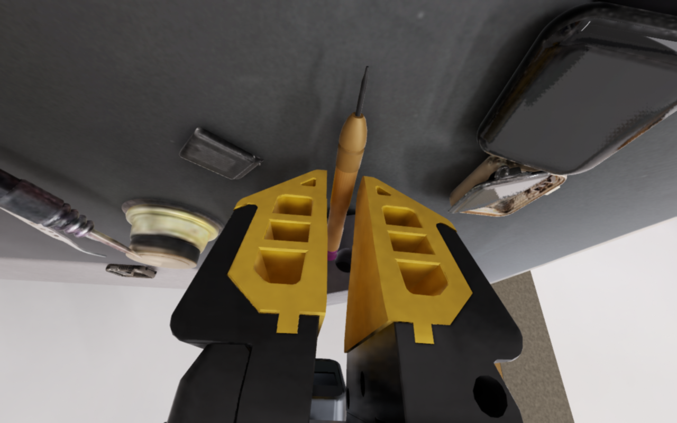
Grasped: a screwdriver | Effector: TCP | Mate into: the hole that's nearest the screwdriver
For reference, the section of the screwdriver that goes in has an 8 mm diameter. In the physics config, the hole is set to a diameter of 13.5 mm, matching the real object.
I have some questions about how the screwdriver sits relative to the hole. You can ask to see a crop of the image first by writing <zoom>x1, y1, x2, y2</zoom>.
<zoom>280, 210, 380, 310</zoom>
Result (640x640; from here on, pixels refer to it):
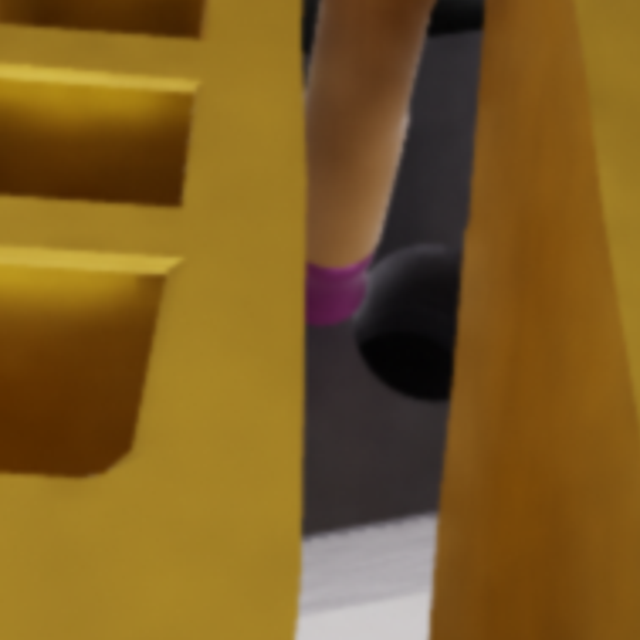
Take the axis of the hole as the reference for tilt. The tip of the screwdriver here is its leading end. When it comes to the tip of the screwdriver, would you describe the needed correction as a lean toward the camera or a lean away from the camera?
Away
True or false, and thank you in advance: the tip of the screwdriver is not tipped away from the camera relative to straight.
True
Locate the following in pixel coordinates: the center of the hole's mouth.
(432, 321)
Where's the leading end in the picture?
(318, 287)
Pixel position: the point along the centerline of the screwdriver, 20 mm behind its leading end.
(345, 152)
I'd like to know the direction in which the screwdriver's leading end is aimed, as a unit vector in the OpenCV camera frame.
[-0.13, 0.63, 0.77]
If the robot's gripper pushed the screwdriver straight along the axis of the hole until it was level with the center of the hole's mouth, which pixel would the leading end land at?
(317, 293)
